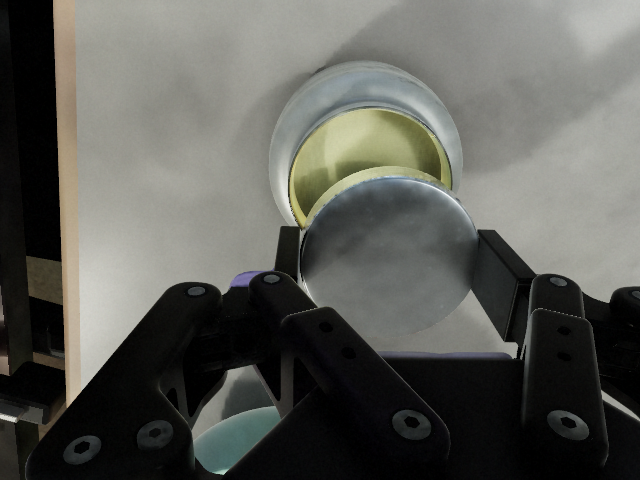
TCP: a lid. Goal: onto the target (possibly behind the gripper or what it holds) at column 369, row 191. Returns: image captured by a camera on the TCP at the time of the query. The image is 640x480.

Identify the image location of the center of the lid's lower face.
[385, 248]

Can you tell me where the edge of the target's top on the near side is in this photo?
[348, 108]

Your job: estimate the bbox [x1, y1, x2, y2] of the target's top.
[287, 105, 452, 264]

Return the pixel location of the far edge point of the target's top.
[388, 262]

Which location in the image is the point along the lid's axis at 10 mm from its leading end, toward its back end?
[388, 260]

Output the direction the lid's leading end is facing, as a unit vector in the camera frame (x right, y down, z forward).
[0.00, -0.40, 0.91]

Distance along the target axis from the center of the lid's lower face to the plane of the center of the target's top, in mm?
0.7 mm

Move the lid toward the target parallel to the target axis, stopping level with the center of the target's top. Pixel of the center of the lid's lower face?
[385, 248]

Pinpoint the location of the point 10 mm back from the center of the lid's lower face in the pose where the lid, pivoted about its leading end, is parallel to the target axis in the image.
[388, 261]

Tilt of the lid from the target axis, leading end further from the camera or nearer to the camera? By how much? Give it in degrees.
0°

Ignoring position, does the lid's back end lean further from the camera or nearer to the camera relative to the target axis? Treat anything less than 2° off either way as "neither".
neither

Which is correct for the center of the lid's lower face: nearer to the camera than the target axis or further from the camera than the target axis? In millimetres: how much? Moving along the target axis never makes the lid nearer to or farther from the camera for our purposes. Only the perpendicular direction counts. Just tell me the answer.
Further, 23.5 mm

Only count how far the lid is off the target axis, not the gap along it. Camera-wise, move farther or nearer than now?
Nearer
